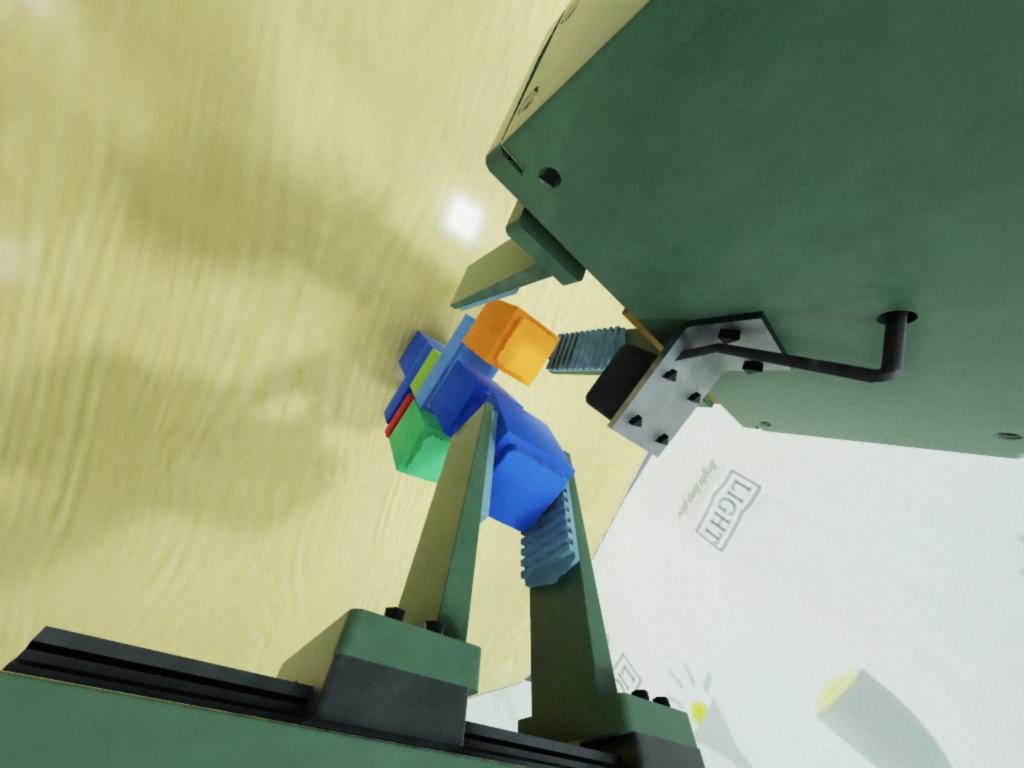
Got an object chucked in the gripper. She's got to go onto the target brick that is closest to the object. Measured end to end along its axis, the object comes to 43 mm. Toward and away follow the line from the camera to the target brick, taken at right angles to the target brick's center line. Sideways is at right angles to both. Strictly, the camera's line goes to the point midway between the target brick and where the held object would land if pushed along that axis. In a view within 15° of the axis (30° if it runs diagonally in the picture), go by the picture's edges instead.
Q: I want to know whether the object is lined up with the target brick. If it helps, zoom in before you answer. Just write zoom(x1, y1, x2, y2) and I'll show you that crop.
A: zoom(380, 340, 590, 550)
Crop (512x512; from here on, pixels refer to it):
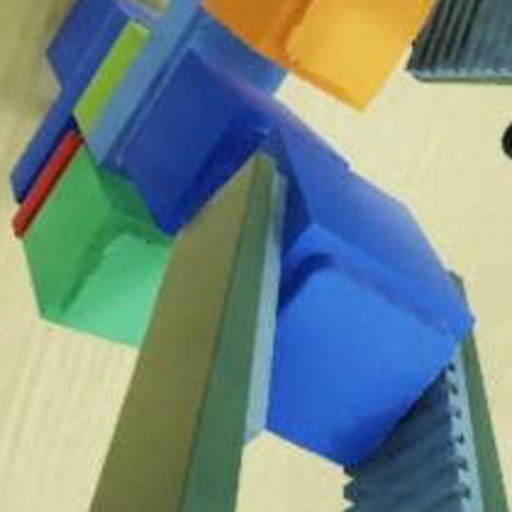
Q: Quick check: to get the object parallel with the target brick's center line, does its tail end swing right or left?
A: right
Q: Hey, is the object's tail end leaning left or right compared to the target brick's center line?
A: left
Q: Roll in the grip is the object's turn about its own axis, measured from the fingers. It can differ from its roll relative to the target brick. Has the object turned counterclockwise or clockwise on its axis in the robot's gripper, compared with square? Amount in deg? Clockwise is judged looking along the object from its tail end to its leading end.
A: 0°
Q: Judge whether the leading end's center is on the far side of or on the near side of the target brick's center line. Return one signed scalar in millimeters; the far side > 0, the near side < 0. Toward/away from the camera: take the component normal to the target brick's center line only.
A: -4
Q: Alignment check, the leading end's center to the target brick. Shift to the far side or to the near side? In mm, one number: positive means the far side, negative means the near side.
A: +4
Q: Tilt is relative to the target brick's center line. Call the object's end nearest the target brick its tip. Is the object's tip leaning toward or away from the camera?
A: It's leaning away from the camera.
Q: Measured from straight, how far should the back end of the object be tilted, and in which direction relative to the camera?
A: 10°, away from the camera
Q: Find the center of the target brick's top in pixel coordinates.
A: x=266, y=206
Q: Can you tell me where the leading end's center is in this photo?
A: x=294, y=230
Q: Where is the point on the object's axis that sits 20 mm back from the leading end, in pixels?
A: x=312, y=286
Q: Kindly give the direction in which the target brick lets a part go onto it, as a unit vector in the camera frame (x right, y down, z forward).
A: [-0.42, -0.35, 0.83]
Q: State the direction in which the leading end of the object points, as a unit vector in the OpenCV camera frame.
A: [-0.18, -0.34, 0.92]
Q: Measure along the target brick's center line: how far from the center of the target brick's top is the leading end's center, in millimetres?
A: 17 mm
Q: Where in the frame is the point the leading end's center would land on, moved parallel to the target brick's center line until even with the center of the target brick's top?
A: x=262, y=190
